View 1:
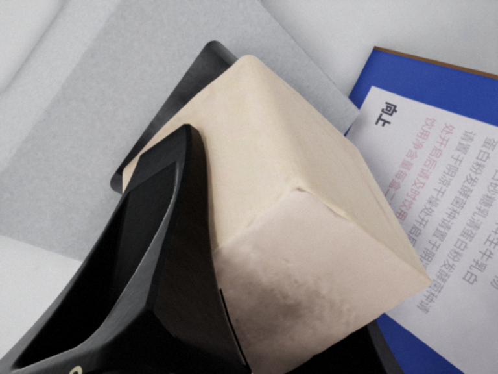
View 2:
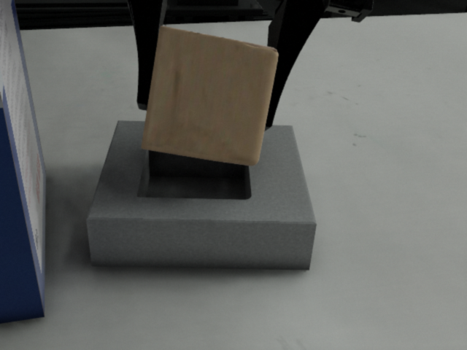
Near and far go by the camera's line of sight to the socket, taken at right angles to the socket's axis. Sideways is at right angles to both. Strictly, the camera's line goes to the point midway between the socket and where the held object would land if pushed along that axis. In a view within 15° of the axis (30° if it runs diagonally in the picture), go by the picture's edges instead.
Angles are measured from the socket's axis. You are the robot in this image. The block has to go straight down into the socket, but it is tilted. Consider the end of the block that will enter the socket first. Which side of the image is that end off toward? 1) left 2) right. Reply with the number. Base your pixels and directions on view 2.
1

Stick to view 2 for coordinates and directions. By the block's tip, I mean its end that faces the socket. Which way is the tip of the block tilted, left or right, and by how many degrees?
Left, 9 degrees

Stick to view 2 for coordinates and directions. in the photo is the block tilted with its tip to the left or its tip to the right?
left

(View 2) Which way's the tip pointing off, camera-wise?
Toward the camera.

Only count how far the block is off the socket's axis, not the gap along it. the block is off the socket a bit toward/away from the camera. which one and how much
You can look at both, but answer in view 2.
toward, 3.8 mm

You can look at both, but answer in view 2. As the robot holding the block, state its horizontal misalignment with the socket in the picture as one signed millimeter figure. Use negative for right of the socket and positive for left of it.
-1.2 mm

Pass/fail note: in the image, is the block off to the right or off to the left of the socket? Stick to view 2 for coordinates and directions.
Off to the right
